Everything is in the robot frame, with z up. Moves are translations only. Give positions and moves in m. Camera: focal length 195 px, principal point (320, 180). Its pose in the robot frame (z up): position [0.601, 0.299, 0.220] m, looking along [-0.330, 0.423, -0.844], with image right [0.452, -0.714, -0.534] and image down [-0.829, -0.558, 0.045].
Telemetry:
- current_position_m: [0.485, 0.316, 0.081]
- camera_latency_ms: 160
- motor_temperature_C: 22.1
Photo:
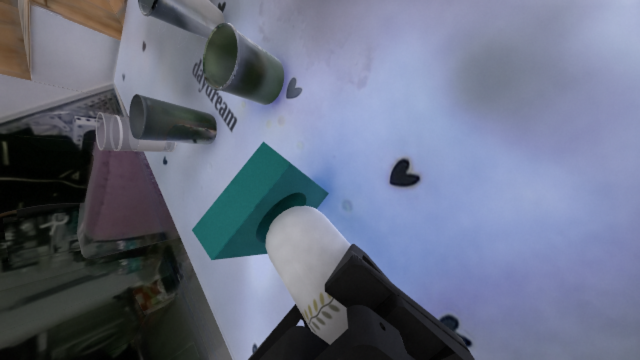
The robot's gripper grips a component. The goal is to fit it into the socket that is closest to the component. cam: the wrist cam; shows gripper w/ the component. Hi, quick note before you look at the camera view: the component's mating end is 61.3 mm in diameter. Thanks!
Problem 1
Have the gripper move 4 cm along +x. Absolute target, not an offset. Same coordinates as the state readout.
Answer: [0.525, 0.316, 0.081]
